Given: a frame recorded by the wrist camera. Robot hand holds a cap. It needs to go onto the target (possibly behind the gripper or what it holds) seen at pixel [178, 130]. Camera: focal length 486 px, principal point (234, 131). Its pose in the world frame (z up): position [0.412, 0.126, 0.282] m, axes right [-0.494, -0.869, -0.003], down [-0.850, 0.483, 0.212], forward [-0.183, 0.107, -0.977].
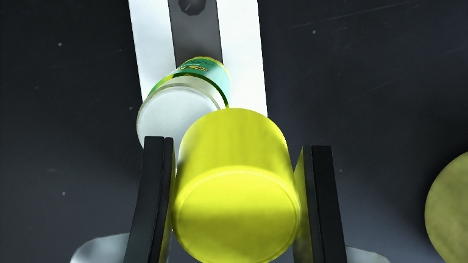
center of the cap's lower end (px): (233, 156)
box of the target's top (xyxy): [136, 88, 220, 170]
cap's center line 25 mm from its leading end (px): (236, 211)
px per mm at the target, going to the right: 3.4
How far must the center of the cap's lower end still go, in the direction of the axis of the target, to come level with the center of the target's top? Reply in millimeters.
Hard to tell when looking along the axis: roughly 3 to 18 mm. A look from the side would help.
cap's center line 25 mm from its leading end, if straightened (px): (233, 185)
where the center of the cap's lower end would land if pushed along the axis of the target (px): (233, 148)
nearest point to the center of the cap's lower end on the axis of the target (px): (175, 137)
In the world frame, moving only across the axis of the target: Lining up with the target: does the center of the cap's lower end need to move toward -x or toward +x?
+x
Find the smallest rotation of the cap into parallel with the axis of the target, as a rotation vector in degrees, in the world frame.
[6, 15, 0]
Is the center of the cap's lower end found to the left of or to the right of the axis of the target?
right
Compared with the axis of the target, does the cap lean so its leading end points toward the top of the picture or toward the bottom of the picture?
up
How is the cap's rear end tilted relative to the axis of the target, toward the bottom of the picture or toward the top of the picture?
down
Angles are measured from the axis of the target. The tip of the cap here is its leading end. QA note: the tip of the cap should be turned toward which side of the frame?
Right
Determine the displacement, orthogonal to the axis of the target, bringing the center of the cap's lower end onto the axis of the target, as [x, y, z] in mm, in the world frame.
[12.8, 11.3, 0.0]
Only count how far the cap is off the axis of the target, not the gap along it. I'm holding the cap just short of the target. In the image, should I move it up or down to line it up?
up
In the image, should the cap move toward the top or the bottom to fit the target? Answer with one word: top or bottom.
top
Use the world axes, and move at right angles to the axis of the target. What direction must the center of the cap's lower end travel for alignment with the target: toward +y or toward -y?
+y
